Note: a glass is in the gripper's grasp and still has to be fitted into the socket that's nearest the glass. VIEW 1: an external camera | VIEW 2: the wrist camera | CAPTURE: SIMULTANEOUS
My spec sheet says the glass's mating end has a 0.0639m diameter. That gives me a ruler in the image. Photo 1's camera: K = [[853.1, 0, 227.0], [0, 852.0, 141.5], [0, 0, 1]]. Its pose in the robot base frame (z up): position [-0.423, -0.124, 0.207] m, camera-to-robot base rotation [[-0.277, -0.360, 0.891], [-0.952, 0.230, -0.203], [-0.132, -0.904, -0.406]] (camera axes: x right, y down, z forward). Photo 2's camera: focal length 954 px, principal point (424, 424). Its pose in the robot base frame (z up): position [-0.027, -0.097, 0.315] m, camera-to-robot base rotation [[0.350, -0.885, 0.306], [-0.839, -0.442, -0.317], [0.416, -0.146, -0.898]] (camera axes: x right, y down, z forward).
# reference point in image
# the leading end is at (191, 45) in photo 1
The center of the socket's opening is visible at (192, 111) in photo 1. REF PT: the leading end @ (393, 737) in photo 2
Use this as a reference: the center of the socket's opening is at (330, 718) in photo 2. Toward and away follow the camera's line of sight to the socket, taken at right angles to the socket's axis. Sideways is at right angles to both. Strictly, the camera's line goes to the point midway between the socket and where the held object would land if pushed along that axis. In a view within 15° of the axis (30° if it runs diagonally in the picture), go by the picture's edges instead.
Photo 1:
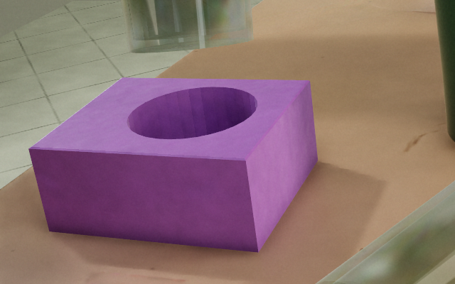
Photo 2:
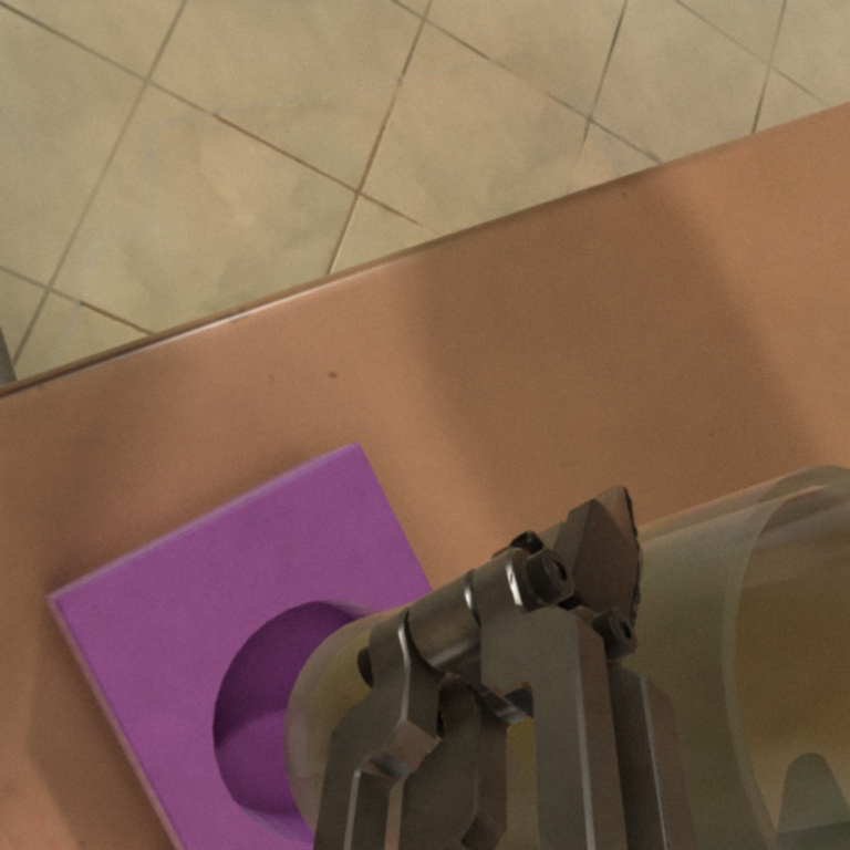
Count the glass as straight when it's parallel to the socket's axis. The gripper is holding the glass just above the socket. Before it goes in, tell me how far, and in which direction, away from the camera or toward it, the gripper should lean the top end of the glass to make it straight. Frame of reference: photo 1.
13.3 degrees, toward the camera

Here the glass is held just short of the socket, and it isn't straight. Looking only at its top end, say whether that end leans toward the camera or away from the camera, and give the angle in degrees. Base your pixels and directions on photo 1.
Away from the camera, 13.3°

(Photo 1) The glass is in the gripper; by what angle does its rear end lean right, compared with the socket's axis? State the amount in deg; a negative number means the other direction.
3.0

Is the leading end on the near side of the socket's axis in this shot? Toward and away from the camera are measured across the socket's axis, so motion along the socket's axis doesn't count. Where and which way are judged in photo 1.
no

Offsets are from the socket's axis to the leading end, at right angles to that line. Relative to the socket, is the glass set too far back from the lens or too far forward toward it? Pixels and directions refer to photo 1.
Too far back from the lens, 2.4 mm.
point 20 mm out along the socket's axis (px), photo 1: (186, 74)
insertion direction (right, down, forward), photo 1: [0.13, 0.90, 0.41]
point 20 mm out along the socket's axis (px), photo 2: (354, 728)
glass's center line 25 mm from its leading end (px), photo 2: (449, 733)
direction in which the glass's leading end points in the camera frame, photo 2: [-0.56, 0.29, 0.78]
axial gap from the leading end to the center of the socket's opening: 33.9 mm
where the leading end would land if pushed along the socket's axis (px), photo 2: (347, 719)
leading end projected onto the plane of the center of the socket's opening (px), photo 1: (201, 108)

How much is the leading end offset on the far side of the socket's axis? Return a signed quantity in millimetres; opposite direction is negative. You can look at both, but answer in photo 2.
5.2

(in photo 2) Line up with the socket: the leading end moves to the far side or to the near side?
near side
